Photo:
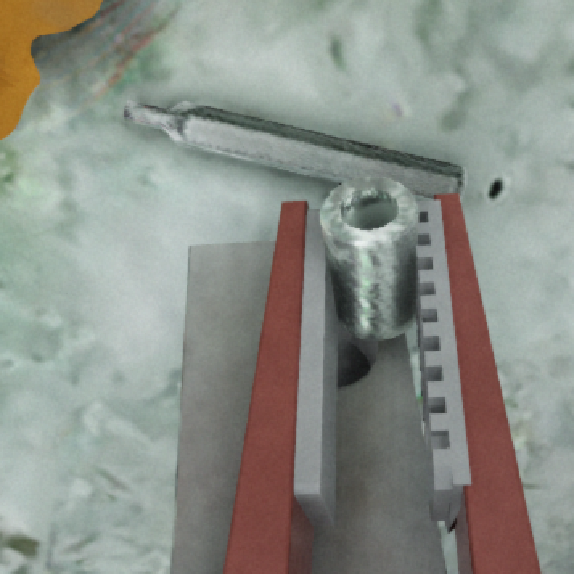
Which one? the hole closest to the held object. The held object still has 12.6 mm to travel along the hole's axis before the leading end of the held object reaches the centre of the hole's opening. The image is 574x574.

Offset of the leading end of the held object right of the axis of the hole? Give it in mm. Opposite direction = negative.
8.2
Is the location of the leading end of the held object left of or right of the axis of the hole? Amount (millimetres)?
8.2 mm right
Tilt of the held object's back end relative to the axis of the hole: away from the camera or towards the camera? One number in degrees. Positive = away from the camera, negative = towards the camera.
4
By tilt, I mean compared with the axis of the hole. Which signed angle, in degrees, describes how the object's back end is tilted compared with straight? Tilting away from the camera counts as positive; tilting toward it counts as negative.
+4°
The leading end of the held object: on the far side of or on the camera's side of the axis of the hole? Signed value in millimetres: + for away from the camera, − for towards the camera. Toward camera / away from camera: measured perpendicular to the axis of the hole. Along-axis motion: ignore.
1.1
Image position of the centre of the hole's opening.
(327, 345)
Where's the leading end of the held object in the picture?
(377, 309)
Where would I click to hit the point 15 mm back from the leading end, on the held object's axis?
(372, 254)
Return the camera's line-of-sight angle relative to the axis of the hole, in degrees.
26
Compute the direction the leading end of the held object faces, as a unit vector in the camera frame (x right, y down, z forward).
[0.05, 0.66, 0.75]
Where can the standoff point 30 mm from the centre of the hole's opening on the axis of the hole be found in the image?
(328, 253)
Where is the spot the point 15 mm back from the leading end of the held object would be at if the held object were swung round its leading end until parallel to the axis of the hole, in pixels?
(384, 260)
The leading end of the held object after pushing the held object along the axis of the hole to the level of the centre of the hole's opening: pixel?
(372, 343)
